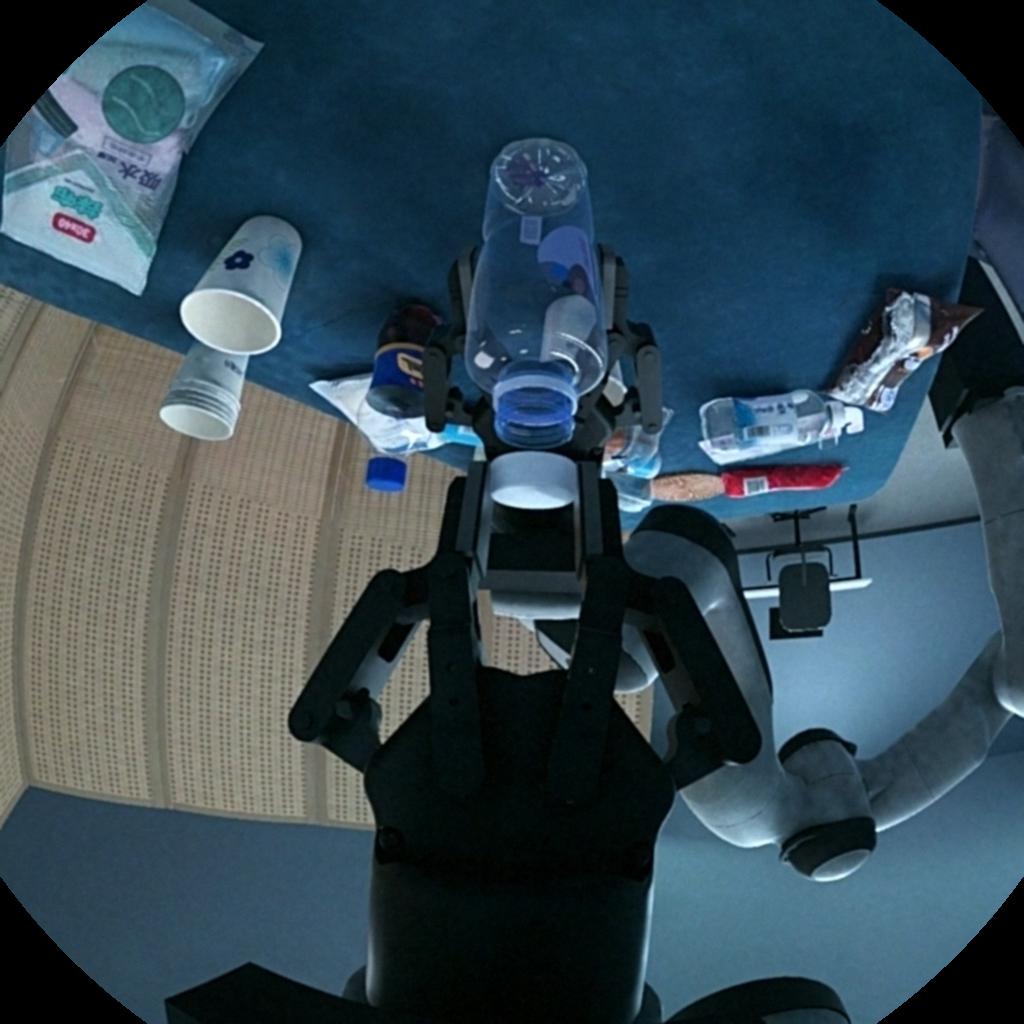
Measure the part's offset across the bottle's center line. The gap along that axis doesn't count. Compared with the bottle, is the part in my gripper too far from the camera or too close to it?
It's too far from the camera.

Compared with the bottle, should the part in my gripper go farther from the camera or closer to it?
It should go closer to the camera.
